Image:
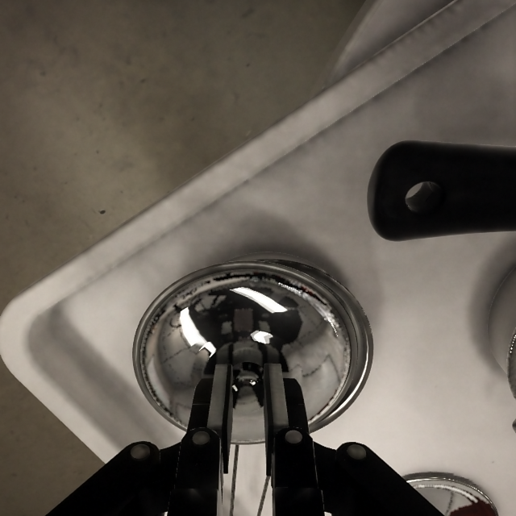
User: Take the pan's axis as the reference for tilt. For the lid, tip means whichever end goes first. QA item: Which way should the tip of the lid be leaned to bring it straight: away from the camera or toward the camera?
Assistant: The tip should be leaned 4° away from the camera.

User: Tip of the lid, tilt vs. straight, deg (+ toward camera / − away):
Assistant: 4°

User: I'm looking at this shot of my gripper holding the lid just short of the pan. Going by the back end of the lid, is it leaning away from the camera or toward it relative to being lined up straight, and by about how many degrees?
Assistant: Away from the camera, 4°

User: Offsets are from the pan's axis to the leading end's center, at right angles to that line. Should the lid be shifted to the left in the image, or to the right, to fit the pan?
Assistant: It should be shifted to the right.

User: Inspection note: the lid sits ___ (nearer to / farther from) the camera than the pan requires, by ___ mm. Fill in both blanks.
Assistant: Nearer to, 10.2 mm

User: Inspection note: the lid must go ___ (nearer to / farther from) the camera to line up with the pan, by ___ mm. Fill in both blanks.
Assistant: Farther from, 10.2 mm
